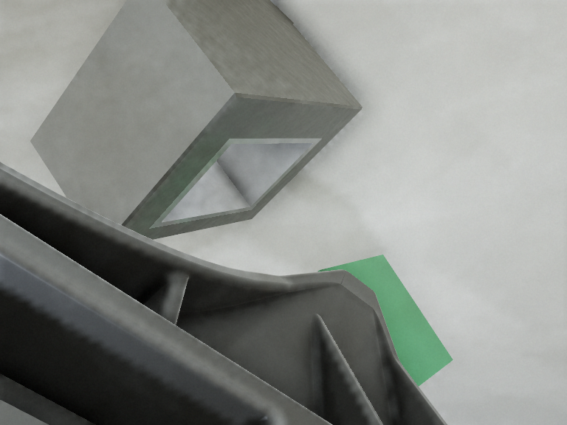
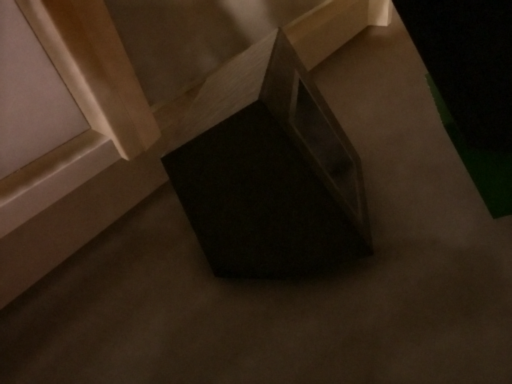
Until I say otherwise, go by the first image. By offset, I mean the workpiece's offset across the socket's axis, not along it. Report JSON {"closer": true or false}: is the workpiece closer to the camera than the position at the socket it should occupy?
{"closer": false}

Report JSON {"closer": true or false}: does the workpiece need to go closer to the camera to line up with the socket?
{"closer": true}

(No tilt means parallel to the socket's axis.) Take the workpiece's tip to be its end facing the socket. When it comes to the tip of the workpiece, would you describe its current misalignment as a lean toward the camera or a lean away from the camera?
Away

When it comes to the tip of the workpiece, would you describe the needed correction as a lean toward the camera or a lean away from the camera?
Toward

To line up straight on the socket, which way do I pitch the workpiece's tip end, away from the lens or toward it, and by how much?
Toward the lens, 2°

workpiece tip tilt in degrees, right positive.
5

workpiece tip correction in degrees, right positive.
-5
